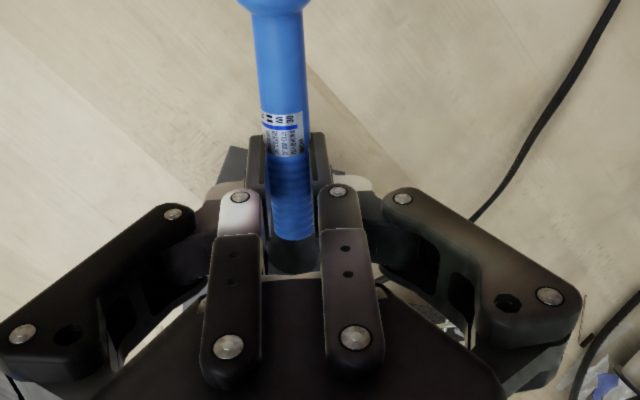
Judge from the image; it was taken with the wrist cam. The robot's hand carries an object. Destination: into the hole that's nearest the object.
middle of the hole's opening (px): x=293, y=252
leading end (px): x=294, y=228
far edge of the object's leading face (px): x=299, y=216
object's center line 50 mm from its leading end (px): x=285, y=113
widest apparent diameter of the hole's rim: 55 px
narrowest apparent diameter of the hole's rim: 42 px
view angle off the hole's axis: 40 deg
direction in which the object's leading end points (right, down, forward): [0.04, 0.83, 0.56]
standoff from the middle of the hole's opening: 5.6 mm
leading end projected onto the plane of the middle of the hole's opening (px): x=292, y=237
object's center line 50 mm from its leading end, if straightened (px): x=321, y=130
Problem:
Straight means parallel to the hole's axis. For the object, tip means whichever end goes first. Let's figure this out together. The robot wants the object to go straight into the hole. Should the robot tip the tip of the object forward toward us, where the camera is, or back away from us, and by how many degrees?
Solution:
Back away from us, 9 degrees.
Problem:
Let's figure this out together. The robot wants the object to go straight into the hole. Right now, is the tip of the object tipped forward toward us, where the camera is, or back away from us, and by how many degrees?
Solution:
Forward toward us, 9 degrees.
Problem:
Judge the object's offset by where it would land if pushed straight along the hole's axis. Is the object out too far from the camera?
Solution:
Yes
